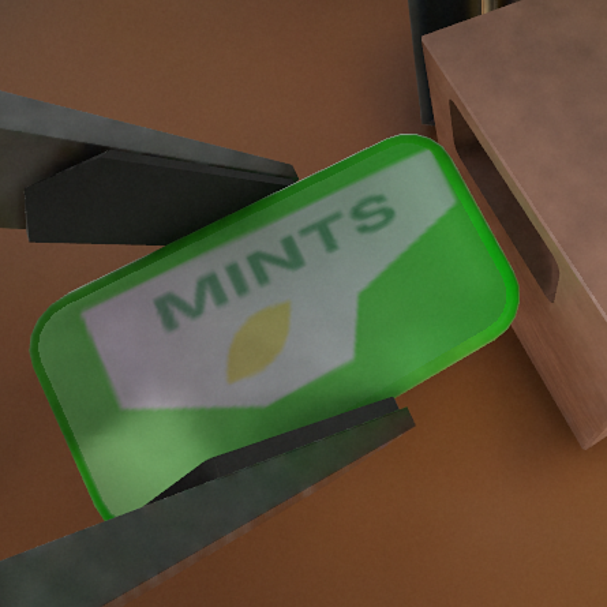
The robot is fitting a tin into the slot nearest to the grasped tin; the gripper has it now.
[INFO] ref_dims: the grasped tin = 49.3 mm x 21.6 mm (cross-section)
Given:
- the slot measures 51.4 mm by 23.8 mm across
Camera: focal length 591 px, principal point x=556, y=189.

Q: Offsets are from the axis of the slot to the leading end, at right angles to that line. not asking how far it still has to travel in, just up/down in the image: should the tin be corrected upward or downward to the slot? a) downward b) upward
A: b
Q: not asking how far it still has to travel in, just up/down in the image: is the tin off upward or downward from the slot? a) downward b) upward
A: a
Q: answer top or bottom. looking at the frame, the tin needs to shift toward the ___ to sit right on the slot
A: top
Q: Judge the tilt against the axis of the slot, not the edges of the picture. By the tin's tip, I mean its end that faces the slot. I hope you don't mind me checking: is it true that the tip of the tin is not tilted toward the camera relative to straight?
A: No
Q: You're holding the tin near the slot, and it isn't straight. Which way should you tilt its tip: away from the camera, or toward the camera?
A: away
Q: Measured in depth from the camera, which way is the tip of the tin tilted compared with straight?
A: Toward the camera
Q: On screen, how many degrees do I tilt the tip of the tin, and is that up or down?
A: 2°, down
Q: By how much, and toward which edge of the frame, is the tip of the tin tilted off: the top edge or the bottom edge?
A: 2° toward the top edge
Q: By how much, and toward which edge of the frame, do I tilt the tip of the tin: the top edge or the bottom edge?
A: 2° toward the bottom edge
